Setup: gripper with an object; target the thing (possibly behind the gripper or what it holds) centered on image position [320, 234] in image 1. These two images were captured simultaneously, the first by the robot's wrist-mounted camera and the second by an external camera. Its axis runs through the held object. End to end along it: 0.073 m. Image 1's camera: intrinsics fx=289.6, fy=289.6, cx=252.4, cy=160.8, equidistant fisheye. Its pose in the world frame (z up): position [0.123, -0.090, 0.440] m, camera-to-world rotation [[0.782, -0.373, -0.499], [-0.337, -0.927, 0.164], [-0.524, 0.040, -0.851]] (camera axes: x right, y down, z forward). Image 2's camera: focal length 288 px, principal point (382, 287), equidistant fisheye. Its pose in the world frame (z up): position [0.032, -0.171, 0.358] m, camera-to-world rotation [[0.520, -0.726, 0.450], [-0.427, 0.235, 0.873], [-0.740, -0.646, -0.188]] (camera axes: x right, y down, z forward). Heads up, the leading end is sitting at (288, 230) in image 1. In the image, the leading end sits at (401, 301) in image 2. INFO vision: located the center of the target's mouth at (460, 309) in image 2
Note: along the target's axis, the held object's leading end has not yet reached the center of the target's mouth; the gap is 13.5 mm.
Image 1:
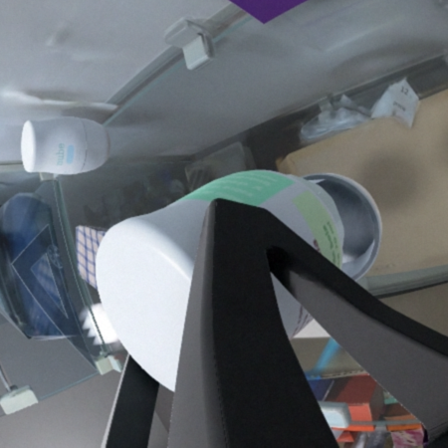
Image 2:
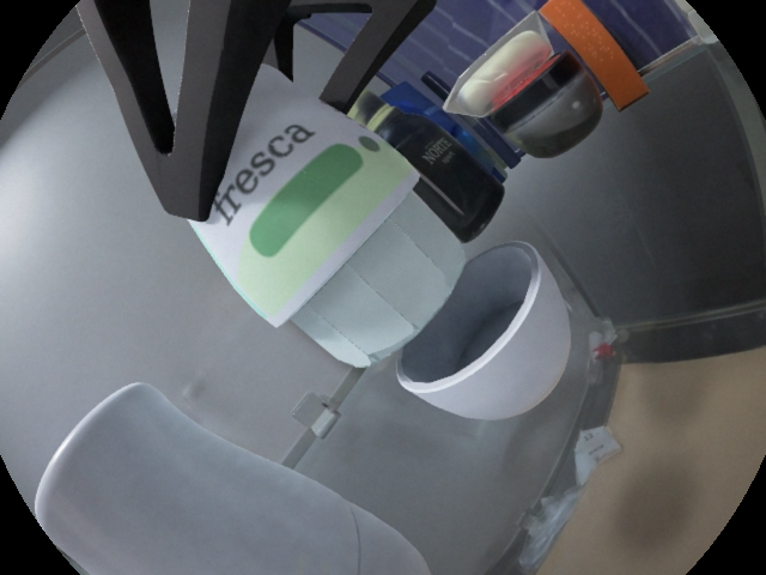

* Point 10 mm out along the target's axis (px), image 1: (312, 240)
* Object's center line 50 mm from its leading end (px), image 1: (213, 284)
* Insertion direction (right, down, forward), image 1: [0.52, -0.04, 0.85]
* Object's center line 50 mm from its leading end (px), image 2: (268, 176)
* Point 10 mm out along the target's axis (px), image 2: (436, 286)
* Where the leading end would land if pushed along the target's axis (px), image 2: (434, 331)
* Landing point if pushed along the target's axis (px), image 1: (301, 222)
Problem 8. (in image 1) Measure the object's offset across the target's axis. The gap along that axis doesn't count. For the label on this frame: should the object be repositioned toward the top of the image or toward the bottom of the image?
Bottom
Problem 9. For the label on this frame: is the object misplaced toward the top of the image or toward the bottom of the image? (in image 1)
Top
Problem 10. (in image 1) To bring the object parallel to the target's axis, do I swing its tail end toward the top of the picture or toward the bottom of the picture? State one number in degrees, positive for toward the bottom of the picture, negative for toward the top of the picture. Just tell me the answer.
-3
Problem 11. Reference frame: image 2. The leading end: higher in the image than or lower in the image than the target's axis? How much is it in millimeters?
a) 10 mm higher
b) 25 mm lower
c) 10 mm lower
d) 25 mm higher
c
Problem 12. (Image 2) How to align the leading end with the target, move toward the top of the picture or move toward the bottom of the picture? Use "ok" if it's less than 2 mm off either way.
Up
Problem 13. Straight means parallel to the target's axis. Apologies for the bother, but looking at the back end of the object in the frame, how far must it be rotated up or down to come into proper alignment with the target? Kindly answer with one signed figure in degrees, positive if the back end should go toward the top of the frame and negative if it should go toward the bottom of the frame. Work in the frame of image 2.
-2°
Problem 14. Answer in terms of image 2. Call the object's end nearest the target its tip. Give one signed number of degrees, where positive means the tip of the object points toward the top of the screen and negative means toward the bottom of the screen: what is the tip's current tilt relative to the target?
-2
